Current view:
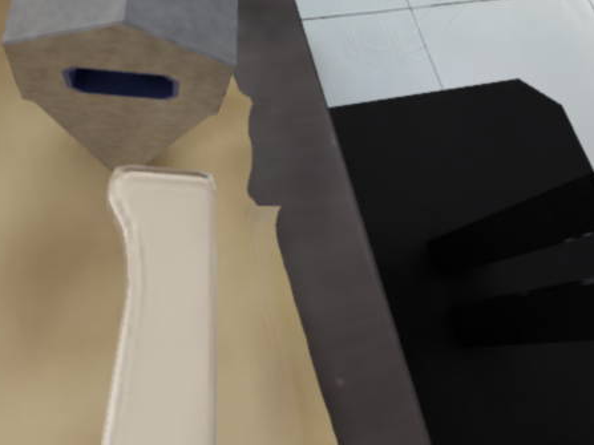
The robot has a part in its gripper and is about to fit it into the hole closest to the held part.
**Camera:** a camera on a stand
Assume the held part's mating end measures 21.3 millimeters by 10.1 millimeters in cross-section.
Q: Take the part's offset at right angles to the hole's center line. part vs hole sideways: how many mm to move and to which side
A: 10.3 mm, left
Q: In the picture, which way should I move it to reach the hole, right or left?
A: left
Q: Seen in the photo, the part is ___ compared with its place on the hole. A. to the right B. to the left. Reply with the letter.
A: A
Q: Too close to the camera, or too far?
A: Too close.
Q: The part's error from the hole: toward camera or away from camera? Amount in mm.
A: Toward camera, 12.5 mm.
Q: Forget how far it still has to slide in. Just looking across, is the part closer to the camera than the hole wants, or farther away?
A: closer
